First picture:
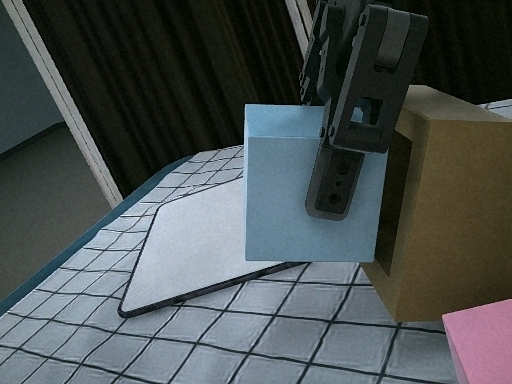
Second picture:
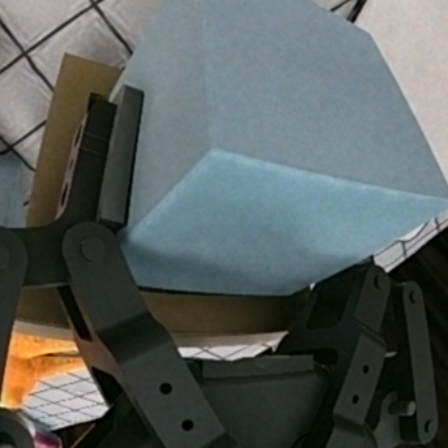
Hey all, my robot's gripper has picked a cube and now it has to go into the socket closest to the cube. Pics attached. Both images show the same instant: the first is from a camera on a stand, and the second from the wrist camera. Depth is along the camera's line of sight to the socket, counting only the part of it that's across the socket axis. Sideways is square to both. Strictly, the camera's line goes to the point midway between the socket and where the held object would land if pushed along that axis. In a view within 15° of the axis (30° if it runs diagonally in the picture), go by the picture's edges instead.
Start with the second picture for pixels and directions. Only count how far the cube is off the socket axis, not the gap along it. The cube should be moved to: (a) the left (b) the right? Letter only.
a
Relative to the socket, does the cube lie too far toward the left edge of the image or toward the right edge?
It lies too far toward the right edge.
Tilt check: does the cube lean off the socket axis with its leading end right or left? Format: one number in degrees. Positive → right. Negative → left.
-2
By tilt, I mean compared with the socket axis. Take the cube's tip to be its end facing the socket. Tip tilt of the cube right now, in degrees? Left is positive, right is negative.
+2°
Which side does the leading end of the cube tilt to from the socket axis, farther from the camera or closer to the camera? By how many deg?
closer, 4°
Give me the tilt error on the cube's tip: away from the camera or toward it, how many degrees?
Toward the camera, 4°
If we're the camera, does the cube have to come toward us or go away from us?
away from us
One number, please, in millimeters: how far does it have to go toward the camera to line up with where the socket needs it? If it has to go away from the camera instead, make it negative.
-1 mm
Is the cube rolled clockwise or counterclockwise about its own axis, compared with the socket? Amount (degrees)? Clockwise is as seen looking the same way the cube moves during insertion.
clockwise, 2°
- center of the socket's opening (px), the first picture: x=376, y=187
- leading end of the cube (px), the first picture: x=366, y=179
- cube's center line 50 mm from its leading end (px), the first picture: x=281, y=178
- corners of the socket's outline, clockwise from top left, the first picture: x=365, y=109, x=412, y=141, x=389, y=278, x=350, y=220
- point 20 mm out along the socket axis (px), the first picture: x=342, y=187
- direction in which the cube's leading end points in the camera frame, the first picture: [1.00, 0.01, 0.05]
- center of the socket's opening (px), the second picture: x=179, y=194
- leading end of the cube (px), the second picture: x=193, y=198
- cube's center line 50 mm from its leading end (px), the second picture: x=276, y=116
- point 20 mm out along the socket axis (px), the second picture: x=202, y=168
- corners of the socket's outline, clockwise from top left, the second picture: x=89, y=91, x=253, y=132, x=282, y=295, x=65, y=282
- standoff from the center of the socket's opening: 5 mm
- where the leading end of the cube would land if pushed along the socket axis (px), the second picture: x=187, y=204
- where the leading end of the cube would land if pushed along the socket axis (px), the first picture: x=375, y=180
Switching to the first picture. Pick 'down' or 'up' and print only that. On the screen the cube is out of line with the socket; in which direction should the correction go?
down
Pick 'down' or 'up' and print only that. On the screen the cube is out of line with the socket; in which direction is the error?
up
